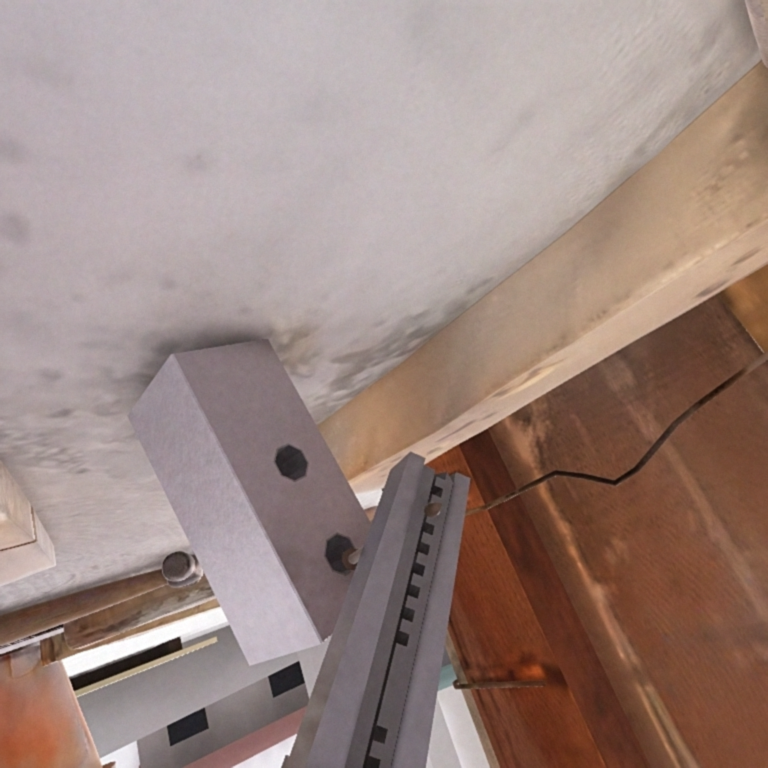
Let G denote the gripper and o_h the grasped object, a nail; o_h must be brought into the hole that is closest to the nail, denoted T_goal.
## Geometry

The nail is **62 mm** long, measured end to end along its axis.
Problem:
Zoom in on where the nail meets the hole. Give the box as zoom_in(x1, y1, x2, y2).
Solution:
zoom_in(290, 510, 400, 620)
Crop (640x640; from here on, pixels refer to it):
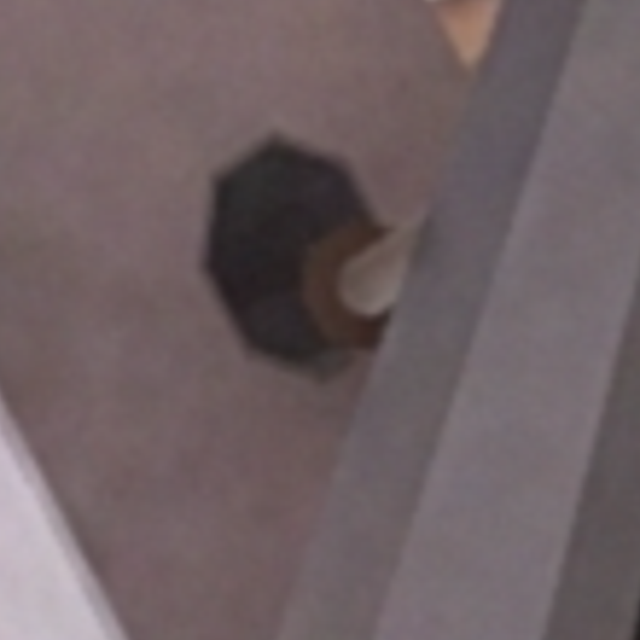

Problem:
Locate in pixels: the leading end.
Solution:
(358, 289)

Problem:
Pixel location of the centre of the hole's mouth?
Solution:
(298, 254)

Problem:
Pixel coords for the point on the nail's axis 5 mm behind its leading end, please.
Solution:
(386, 271)

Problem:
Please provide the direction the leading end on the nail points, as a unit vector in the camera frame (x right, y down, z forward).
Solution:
[-0.33, 0.47, 0.82]

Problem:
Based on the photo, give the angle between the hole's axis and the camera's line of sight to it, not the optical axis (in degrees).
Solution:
39

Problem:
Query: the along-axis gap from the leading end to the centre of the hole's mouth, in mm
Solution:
3.4

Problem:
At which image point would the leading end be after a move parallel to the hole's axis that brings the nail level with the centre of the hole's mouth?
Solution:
(319, 306)

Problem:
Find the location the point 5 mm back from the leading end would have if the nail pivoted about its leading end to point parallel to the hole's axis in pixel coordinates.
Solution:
(418, 261)

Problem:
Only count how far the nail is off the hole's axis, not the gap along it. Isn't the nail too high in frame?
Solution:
No

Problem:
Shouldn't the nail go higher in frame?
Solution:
Yes

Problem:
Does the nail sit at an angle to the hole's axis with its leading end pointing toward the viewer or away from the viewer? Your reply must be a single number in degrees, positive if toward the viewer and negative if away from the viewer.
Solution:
-22

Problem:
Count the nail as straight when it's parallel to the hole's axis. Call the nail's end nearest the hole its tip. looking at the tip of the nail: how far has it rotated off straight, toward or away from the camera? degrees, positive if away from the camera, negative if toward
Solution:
+22°
